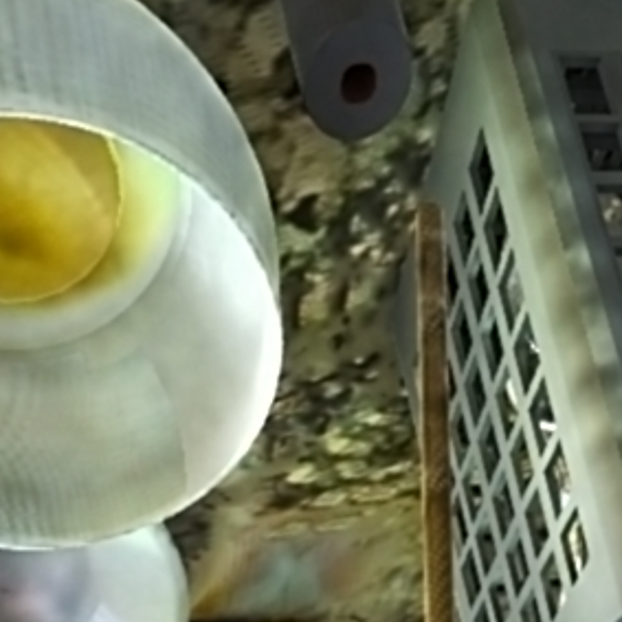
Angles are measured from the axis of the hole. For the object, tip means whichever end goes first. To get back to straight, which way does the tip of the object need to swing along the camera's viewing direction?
Toward the camera

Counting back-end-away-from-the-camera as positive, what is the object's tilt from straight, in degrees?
-5 degrees

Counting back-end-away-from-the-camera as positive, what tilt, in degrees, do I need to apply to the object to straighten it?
5 degrees

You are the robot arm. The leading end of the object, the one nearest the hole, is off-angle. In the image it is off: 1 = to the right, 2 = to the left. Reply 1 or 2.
1

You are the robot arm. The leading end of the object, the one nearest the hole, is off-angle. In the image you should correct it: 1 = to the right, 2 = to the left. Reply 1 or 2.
2

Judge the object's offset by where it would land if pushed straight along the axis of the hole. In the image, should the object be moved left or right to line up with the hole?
Left

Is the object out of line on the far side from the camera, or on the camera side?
On the far side from the camera, 10.3 mm.

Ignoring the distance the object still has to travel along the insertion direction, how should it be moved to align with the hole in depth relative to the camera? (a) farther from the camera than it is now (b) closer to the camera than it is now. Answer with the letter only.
b

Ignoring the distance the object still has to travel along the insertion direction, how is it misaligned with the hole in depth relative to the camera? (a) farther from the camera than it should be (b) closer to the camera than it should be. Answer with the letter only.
a
